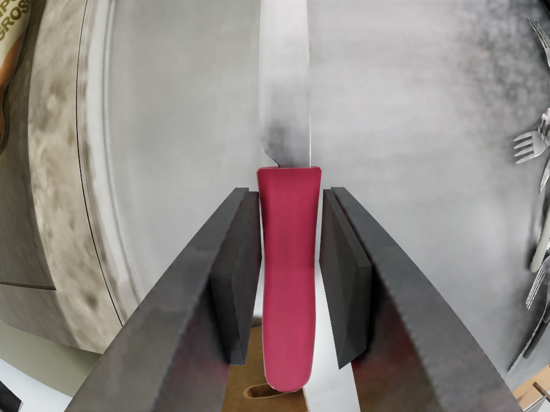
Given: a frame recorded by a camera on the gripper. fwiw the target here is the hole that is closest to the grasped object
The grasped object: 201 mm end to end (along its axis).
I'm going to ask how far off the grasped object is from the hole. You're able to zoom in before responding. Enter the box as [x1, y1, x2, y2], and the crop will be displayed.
[170, 242, 340, 412]
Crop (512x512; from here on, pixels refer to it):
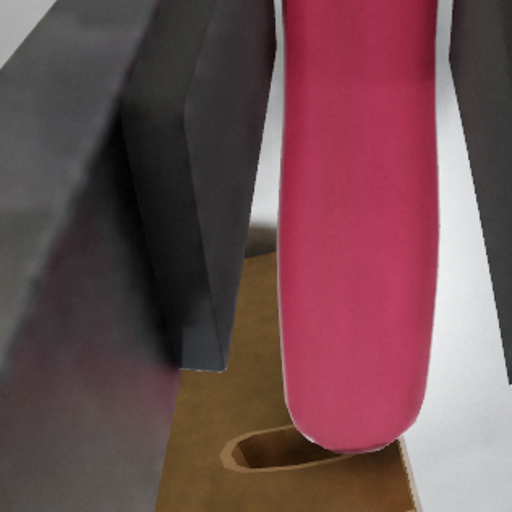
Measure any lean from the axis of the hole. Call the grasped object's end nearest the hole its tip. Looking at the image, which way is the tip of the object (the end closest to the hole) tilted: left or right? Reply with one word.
left
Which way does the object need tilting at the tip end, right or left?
Right
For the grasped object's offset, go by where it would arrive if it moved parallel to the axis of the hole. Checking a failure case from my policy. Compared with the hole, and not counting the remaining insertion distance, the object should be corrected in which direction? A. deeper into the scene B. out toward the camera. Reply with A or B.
A
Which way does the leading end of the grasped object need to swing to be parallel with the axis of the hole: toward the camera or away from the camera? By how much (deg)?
Toward, 13°
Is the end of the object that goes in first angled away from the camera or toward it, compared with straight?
away
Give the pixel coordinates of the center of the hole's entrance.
(295, 445)
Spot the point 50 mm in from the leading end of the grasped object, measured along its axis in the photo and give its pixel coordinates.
(361, 215)
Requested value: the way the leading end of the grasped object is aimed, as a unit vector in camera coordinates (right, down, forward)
[0.02, 0.96, 0.28]
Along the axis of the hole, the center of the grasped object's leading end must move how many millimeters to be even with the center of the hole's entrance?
3.5 mm
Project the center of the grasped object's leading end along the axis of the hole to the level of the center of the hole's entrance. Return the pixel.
(359, 455)
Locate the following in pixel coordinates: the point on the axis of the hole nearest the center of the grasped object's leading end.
(289, 433)
